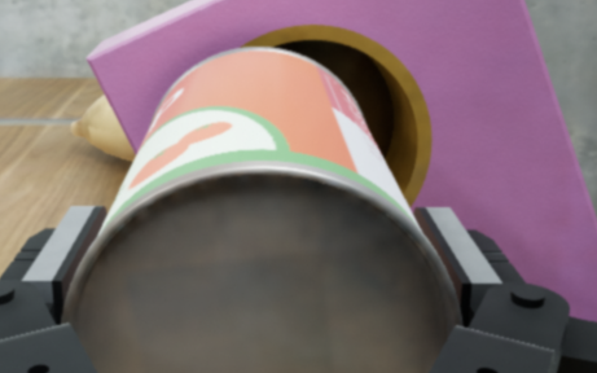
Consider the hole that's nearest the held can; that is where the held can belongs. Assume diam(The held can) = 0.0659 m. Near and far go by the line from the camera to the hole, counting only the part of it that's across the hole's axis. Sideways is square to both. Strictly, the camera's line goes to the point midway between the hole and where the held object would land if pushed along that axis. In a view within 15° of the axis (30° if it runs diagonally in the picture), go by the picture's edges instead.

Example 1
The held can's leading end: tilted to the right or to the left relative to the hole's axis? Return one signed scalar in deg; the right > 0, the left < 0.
4
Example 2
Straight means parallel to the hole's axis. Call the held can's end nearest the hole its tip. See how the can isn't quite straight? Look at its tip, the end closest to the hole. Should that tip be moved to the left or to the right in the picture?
Left
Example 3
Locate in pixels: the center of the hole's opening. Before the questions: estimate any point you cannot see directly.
(309, 149)
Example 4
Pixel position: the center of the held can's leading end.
(258, 156)
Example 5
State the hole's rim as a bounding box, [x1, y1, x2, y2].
[199, 40, 416, 251]
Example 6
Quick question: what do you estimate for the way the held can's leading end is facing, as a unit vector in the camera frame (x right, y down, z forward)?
[0.01, -0.29, 0.96]
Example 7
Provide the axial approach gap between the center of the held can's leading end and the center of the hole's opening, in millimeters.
5.2 mm
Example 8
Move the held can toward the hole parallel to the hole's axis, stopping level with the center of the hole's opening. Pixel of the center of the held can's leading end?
(256, 151)
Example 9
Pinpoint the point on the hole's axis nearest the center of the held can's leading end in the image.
(311, 154)
